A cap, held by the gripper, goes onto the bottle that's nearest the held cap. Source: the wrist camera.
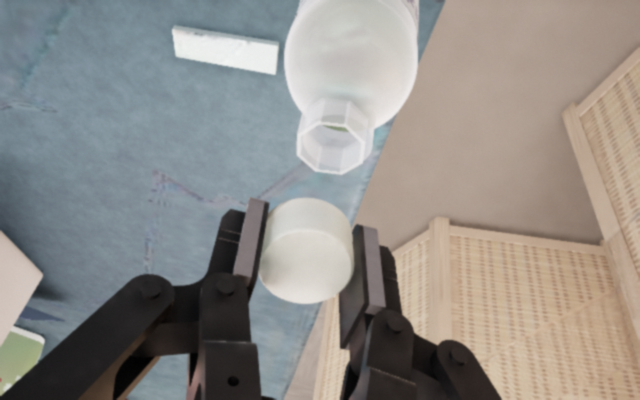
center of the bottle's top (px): (330, 149)
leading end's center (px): (305, 237)
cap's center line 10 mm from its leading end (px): (305, 255)
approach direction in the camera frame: [0.13, -0.73, 0.67]
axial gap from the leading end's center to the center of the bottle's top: 31 mm
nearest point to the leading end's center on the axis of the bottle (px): (319, 214)
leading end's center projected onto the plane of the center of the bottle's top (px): (317, 173)

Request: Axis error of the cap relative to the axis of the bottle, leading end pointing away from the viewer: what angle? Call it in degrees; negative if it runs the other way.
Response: 17

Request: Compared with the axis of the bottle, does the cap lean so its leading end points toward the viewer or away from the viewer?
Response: away

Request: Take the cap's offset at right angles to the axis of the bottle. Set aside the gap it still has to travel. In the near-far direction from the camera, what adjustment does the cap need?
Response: Move it nearer the camera.

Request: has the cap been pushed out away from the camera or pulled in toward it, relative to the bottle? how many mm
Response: pushed out away from the camera, 13 mm

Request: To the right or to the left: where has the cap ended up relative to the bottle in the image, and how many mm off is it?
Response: To the left, 3 mm

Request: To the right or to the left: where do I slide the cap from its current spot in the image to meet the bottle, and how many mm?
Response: To the right, 3 mm

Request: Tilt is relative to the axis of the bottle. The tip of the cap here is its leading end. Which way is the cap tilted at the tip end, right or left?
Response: Left

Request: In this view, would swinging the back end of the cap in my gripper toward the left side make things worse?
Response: No
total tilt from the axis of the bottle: 18°
